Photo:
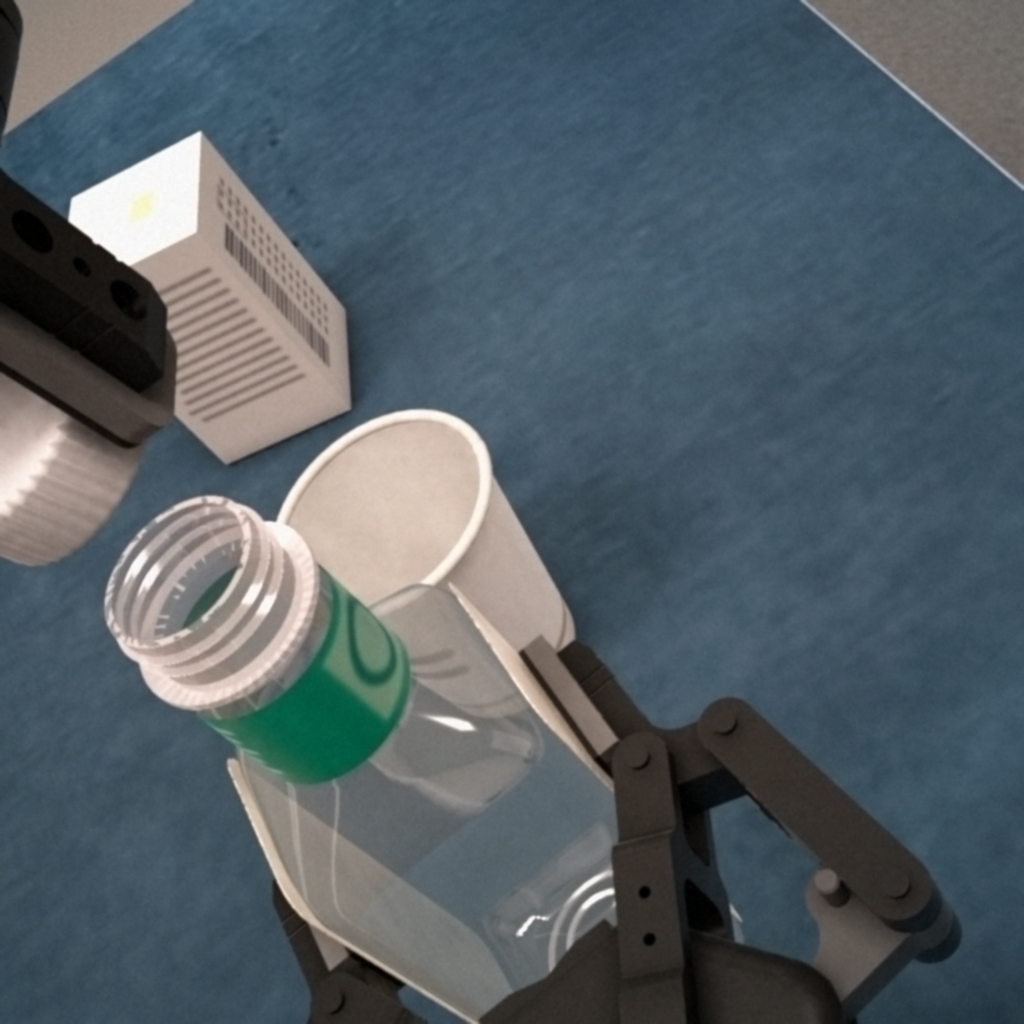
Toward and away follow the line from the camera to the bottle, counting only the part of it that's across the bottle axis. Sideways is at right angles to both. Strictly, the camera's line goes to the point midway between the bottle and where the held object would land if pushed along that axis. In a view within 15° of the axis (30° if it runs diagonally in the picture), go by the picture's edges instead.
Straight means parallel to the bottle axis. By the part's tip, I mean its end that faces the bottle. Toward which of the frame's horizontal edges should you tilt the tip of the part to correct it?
Toward the bottom edge
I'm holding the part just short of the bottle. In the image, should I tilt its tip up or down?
Down
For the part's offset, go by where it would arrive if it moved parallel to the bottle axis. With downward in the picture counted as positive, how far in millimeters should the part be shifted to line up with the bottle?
+3 mm
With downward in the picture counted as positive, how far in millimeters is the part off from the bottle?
-3 mm
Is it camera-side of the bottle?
Yes.
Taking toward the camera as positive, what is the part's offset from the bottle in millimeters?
2 mm
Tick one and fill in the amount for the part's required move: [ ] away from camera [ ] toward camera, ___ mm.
Away from camera, 2 mm
